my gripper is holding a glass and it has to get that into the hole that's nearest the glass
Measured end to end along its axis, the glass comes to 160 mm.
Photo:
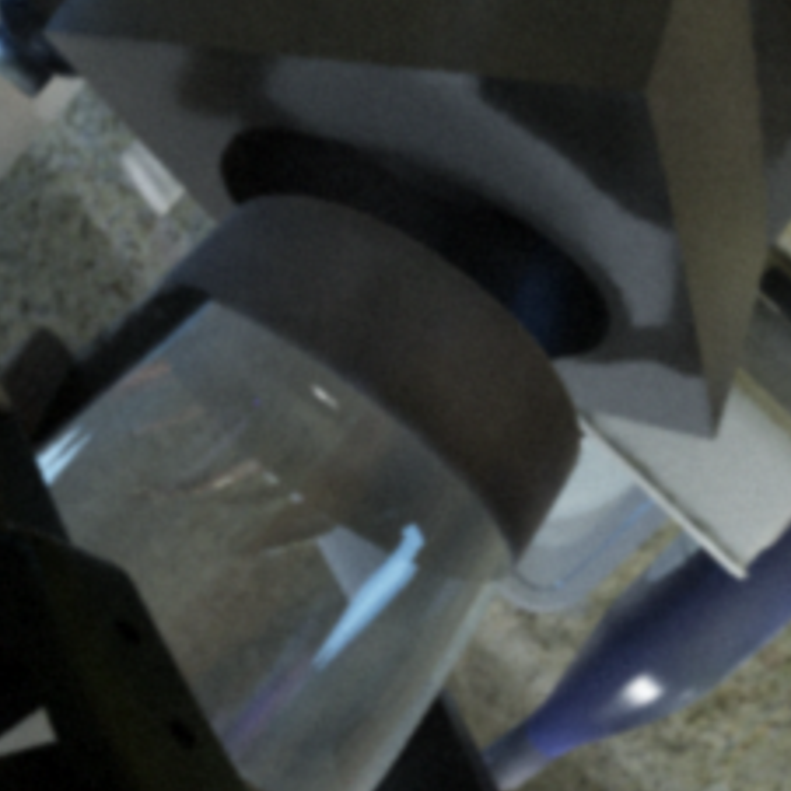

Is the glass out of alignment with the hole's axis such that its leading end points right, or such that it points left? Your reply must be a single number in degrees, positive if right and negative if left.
12
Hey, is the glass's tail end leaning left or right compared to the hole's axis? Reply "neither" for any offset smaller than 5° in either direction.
left
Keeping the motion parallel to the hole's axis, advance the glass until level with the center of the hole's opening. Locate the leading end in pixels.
[438, 264]
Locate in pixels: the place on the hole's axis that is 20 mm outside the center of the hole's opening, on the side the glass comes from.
[361, 354]
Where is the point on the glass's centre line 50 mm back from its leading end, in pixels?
[215, 566]
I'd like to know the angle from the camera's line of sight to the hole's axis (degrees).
70°
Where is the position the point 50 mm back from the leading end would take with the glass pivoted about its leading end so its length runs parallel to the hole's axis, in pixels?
[270, 601]
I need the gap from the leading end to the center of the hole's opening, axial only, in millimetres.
17 mm
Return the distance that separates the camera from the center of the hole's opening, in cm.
16.6 cm
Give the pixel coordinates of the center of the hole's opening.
[407, 261]
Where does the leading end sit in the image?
[400, 344]
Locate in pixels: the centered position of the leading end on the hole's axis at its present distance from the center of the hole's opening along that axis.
[369, 338]
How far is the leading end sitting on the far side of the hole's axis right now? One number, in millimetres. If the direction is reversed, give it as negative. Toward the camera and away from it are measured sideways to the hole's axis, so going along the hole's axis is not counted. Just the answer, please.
-6
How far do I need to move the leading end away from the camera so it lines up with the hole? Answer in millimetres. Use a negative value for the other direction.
6
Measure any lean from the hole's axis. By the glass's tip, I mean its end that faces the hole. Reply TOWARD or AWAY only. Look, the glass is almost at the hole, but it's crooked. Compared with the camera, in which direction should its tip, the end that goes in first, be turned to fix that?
TOWARD
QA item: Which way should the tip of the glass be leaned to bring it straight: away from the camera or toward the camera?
The tip should be leaned 9° toward the camera.
